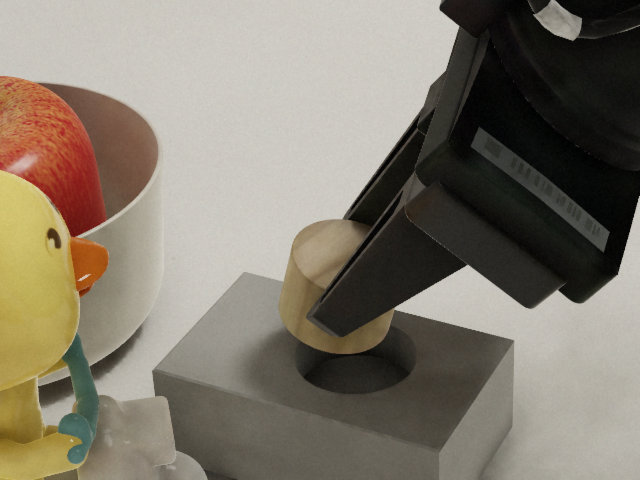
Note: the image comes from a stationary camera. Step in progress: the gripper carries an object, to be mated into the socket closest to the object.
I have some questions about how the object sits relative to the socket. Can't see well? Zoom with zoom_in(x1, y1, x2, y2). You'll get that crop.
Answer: zoom_in(180, 180, 450, 450)
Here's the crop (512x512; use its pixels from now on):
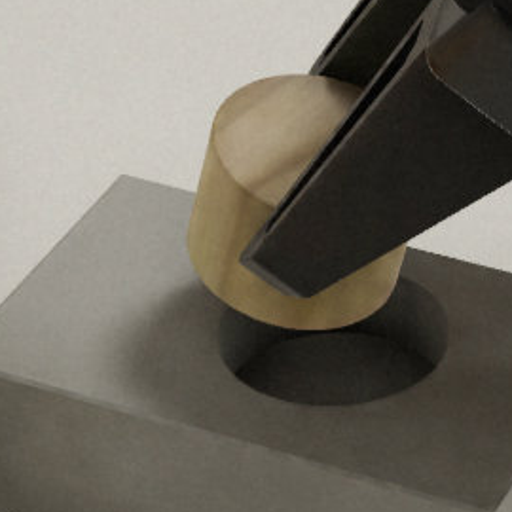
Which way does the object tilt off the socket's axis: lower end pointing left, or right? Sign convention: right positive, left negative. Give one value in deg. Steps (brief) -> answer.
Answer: Lower end at [291, 254]
20 mm back along its center line: [318, 153]
If it were straight, that would be at [286, 140]
The difference has a component of 31.7 px right
At about 7.05 px/mm, that's 31.7 / 7.05 = 4.5 mm
Its tail end leans asin(4.5 / 20) = 13° that way, so its lower end points left
So: -13
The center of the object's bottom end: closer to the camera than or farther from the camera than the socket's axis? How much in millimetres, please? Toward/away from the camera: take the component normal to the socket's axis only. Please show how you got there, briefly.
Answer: Lower end at [291, 254], socket at [333, 333]
Gap along the axis ≈ 11.9 mm
Pushed straight in, it lands at [295, 320]
Its miss has a component of 14.6 px farther from the camera
Scale that way ≈ 4.09 px/mm
Offset = 14.6 / 4.09 = 3.6 mm
So: 3.6 mm farther
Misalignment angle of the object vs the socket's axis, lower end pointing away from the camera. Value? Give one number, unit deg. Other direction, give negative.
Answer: 8
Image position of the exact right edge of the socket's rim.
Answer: [450, 328]
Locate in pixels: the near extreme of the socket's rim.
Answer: [337, 406]
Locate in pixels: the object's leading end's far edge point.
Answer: [292, 182]
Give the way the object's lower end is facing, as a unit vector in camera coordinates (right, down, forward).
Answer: [-0.19, 0.74, 0.64]
